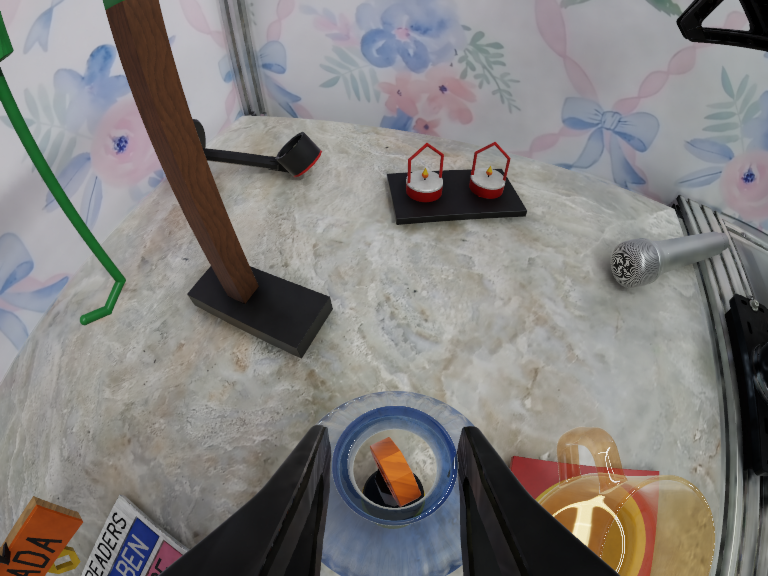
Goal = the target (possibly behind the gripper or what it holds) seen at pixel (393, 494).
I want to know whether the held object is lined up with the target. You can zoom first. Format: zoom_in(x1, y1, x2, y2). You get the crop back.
zoom_in(270, 266, 580, 576)
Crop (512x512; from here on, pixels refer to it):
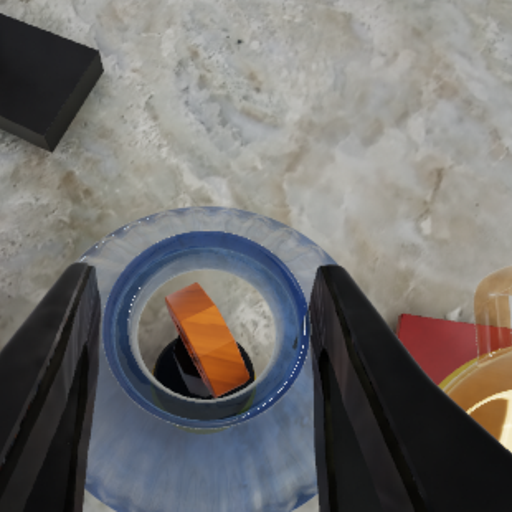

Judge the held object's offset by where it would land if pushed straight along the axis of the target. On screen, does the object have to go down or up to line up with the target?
Down

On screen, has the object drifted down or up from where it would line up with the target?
Up

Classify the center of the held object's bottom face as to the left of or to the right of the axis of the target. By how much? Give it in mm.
0 mm

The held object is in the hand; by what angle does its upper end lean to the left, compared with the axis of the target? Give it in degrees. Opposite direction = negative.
0

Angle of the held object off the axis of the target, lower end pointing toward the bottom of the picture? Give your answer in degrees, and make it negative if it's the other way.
-1
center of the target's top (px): (203, 377)
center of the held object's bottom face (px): (205, 367)
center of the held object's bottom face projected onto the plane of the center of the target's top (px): (204, 369)
